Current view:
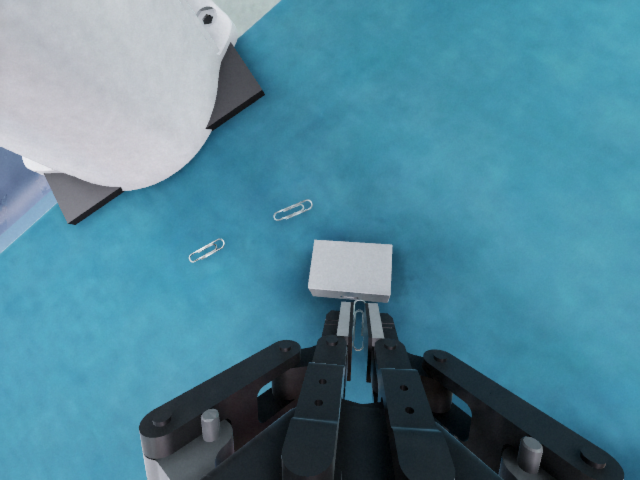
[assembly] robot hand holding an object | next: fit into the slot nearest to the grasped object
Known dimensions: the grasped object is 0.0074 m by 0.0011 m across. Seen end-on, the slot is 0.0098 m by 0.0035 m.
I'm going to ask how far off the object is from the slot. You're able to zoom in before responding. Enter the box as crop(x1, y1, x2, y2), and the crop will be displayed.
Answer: crop(320, 270, 420, 370)
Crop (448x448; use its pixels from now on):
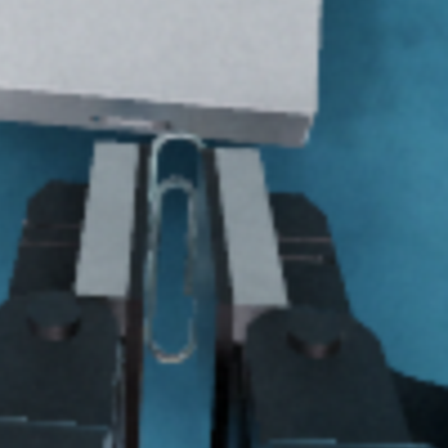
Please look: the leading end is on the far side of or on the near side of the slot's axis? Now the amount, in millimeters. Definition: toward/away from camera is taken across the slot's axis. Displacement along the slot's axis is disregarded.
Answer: Can't tell exactly from this view: probably between 9 mm to the near side and 2 mm to the far side. A closer look or another angle would help.
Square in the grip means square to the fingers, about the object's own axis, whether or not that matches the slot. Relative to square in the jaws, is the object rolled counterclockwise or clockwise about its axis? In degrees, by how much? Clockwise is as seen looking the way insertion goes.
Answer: Unclear from this view: somewhere between 4° clockwise and 32° counterclockwise. I'd look again from closer, or from another side.
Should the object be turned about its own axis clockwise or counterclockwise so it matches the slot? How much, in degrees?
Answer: Can't tell exactly from this view: somewhere between 24° clockwise and 12° counterclockwise. I'd look again from closer, or from another side.
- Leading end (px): [180, 129]
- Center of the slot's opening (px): [131, 122]
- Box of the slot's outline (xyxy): [93, 116, 169, 128]
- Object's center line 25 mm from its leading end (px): [167, 336]
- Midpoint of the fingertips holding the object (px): [172, 247]
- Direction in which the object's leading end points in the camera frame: [0.11, -0.94, 0.33]
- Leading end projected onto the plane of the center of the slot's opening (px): [181, 118]
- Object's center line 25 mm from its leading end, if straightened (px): [165, 335]
